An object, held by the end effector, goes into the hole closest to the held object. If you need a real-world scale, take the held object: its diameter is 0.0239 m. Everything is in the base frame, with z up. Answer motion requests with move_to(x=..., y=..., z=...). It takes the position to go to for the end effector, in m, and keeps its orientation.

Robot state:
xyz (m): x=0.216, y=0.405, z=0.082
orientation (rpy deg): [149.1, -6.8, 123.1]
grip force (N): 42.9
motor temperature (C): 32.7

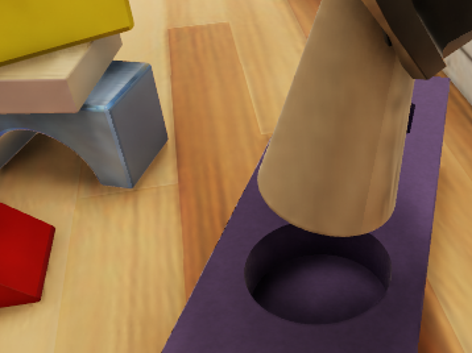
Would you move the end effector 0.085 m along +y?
move_to(x=0.216, y=0.490, z=0.082)

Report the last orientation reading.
[149.1, -6.8, 123.1]

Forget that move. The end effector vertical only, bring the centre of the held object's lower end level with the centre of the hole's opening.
move_to(x=0.216, y=0.405, z=0.064)
